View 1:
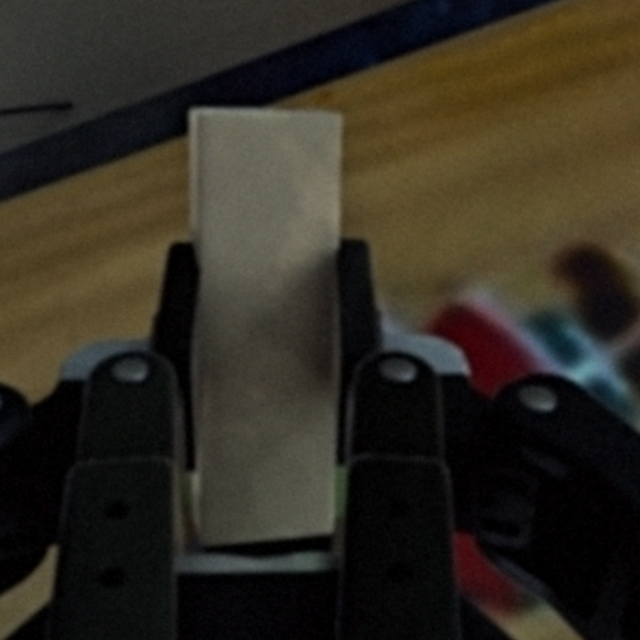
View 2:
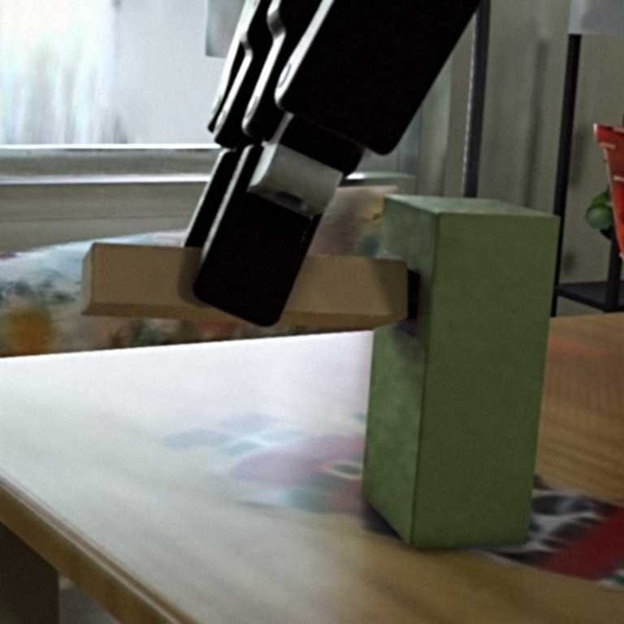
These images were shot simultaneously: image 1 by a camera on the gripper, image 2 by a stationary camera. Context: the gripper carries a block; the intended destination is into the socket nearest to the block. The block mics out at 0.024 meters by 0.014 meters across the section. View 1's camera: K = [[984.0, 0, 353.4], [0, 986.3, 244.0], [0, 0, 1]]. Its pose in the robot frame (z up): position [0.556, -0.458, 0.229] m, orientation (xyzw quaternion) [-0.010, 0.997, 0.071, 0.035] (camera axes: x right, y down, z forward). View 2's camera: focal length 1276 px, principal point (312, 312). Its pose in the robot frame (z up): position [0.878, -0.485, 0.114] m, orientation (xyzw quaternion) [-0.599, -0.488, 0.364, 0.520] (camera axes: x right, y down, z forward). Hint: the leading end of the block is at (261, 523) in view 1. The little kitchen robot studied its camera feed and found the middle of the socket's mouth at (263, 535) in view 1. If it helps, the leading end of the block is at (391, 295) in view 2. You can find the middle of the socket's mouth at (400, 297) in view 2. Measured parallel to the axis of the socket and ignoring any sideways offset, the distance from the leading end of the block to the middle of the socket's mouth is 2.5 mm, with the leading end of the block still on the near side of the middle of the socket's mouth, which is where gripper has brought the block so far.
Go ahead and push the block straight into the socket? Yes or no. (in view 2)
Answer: No. Roll the block 18° clockwise, as seen from its rear end. Then push it straight in.

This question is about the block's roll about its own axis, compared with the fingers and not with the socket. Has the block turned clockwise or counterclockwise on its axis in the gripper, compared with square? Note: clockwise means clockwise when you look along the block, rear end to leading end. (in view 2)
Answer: Counterclockwise

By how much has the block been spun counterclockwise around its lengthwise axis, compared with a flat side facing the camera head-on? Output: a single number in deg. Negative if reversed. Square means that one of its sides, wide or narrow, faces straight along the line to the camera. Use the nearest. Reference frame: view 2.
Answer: 9
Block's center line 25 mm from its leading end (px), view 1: (262, 392)
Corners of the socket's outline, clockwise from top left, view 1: (203, 515), (335, 520), (329, 557), (185, 551)
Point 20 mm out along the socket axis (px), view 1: (263, 430)
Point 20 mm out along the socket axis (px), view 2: (323, 295)
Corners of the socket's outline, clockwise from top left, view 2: (386, 258), (420, 274), (415, 338), (382, 318)
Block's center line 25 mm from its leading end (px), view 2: (294, 290)
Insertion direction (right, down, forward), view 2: [0.96, 0.02, 0.27]
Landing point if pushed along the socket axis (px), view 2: (401, 295)
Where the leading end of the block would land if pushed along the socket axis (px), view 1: (261, 536)

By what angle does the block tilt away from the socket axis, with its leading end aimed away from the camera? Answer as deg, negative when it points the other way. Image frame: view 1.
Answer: 2

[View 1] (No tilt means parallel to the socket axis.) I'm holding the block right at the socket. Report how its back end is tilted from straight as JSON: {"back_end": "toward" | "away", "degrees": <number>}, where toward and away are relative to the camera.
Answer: {"back_end": "toward", "degrees": 2}
